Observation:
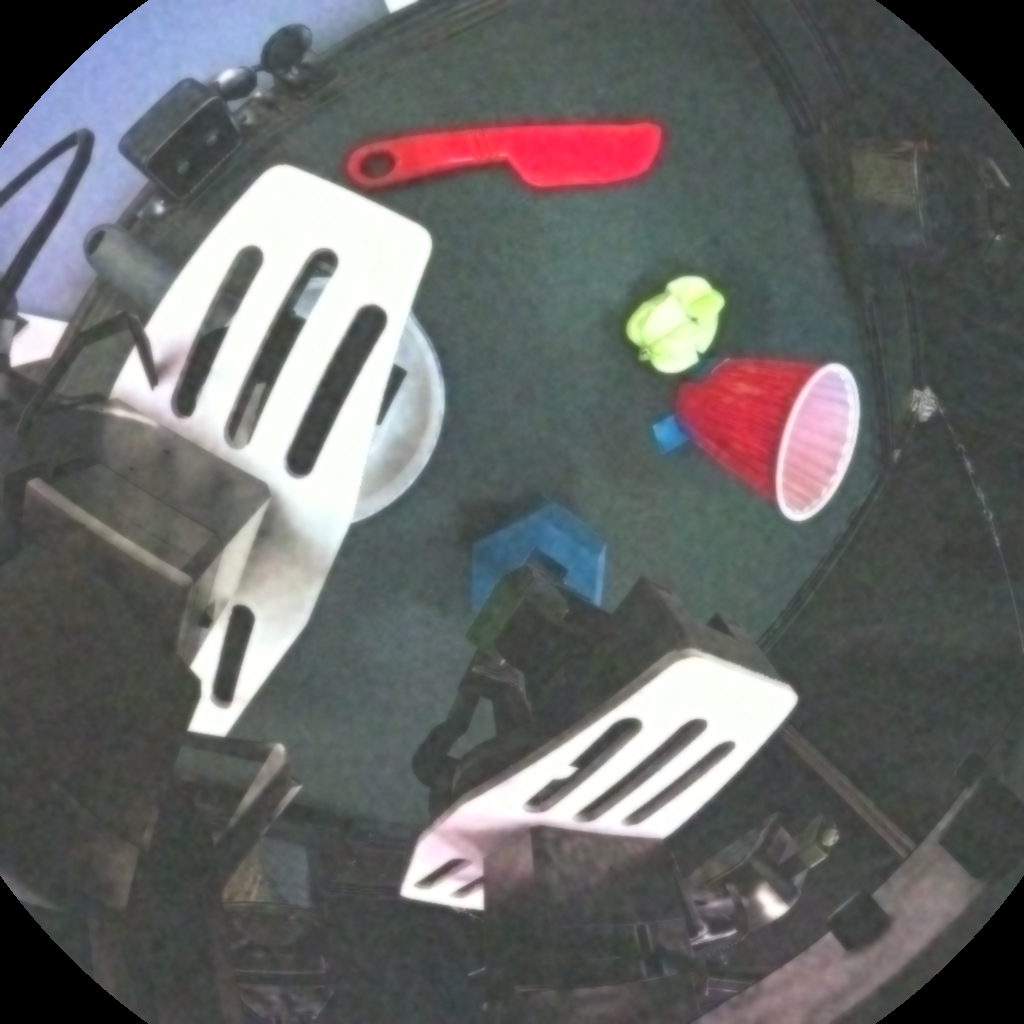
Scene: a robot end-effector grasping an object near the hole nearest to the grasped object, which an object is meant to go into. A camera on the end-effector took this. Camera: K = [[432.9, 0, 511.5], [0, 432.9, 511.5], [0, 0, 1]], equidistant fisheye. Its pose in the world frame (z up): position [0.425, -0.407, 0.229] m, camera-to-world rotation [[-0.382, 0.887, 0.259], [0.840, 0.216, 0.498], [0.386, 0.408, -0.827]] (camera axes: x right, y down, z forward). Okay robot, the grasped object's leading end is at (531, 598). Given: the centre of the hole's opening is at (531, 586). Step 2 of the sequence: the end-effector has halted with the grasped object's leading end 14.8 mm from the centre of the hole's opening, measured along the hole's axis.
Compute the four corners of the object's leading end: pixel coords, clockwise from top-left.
(532, 556), (568, 582), (530, 638), (497, 613)

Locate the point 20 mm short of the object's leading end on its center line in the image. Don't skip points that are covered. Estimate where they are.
(515, 610)

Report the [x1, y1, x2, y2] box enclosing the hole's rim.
[494, 544, 569, 626]

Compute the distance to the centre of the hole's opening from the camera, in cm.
23.4 cm

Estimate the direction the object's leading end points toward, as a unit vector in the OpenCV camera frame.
[0.42, -0.10, 0.90]

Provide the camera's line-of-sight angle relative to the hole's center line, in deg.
24

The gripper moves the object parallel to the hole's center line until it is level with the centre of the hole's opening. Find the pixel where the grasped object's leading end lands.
(538, 589)

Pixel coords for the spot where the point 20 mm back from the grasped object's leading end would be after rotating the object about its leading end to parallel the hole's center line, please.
(520, 612)

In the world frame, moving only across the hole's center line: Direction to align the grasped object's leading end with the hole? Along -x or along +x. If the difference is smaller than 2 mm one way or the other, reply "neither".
neither

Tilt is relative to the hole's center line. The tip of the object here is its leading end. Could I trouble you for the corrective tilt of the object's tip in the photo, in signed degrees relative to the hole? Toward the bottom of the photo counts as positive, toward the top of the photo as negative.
-2°

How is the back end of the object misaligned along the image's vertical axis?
Tilted up

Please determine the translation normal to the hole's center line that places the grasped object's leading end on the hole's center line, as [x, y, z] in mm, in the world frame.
[0.5, -3.2, -3.1]

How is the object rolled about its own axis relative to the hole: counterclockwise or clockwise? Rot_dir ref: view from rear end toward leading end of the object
counterclockwise

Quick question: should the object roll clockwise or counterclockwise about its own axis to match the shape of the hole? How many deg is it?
3 deg clockwise

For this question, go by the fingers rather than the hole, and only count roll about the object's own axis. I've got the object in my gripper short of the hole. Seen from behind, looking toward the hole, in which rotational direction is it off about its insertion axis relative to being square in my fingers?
Counter-clockwise

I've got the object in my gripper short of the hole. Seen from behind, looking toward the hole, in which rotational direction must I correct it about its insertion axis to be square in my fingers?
Clockwise

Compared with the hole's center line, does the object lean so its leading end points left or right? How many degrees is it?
7 deg right

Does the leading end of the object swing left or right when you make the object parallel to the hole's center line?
left

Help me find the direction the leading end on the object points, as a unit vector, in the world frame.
[-0.02, 0.78, -0.62]
